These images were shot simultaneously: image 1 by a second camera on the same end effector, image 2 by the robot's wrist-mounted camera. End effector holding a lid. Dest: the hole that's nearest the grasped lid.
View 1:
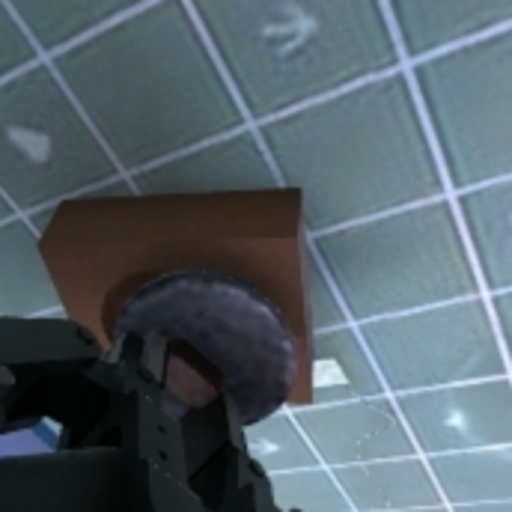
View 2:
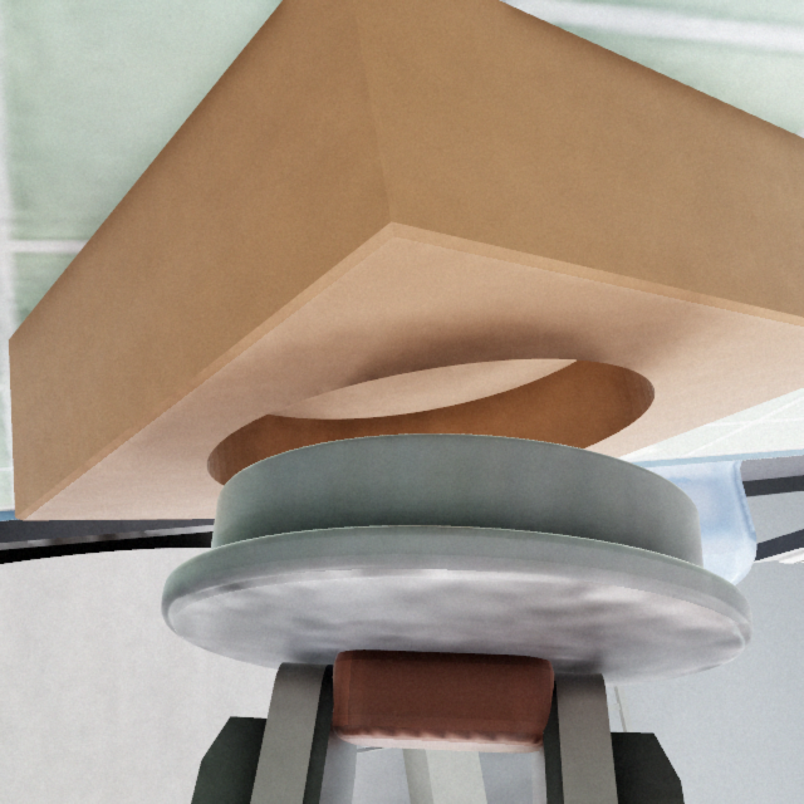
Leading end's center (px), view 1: [210, 335]
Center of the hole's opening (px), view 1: [178, 330]
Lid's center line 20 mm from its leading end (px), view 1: [197, 371]
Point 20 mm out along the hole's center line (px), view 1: [168, 371]
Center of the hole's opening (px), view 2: [431, 442]
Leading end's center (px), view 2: [454, 523]
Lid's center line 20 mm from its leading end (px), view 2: [449, 712]
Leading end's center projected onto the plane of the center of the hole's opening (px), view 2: [431, 393]
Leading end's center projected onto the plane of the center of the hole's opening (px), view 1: [217, 303]
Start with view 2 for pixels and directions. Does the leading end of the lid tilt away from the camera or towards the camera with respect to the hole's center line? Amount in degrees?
Away, 8°
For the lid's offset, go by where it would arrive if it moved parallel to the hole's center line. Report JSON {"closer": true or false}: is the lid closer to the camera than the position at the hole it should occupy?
{"closer": true}
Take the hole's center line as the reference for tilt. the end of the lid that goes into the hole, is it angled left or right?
right
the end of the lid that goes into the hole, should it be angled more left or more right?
left
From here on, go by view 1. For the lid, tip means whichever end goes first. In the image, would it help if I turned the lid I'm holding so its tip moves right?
No
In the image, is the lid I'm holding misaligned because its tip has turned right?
Yes
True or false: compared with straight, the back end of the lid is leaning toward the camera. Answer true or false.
true
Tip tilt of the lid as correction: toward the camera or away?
As correction, the tip should be tilted 12° toward the camera.
